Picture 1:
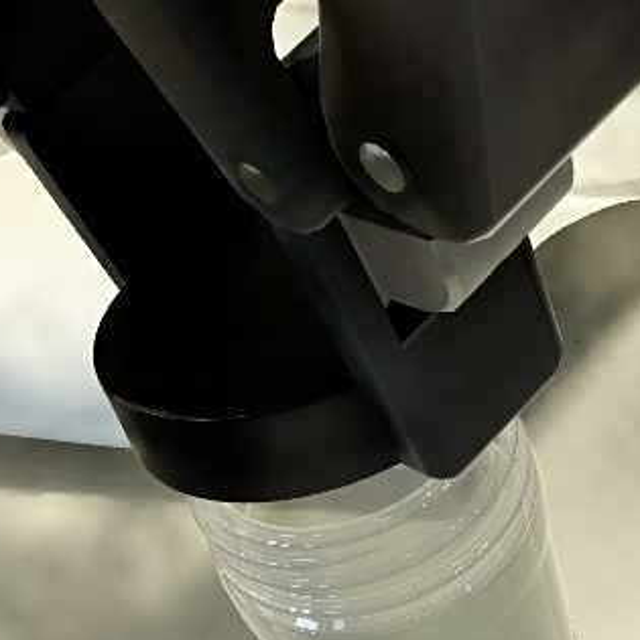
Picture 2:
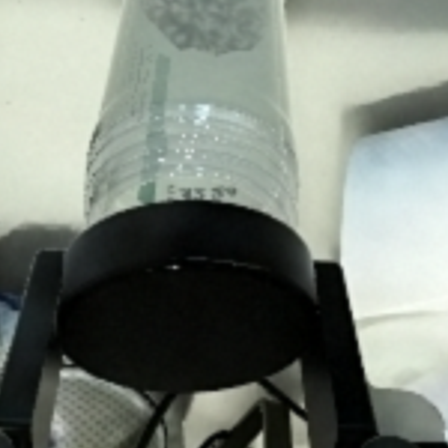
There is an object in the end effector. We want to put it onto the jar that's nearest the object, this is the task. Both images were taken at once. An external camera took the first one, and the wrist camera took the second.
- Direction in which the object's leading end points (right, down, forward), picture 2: [-0.05, -0.68, 0.73]
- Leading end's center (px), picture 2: (188, 275)
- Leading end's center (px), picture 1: (315, 369)
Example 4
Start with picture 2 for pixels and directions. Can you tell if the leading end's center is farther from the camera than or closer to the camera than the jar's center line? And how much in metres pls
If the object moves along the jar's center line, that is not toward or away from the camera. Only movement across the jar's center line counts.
Closer, 0.0001 m
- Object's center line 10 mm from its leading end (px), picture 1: (290, 302)
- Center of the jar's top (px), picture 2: (188, 241)
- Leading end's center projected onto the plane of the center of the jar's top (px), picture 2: (190, 240)
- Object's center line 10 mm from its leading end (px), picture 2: (188, 321)
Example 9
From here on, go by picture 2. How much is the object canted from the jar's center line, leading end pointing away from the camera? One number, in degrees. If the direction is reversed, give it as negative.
-4
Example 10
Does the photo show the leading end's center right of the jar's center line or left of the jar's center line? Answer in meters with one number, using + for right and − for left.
0.0003
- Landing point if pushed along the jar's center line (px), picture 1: (334, 418)
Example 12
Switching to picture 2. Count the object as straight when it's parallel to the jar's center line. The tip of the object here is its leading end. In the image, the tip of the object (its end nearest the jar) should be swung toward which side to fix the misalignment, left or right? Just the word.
right
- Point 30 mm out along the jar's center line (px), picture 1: (259, 226)
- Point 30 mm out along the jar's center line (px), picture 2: (180, 377)
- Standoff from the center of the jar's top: 0.0085 m
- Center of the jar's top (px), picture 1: (336, 418)
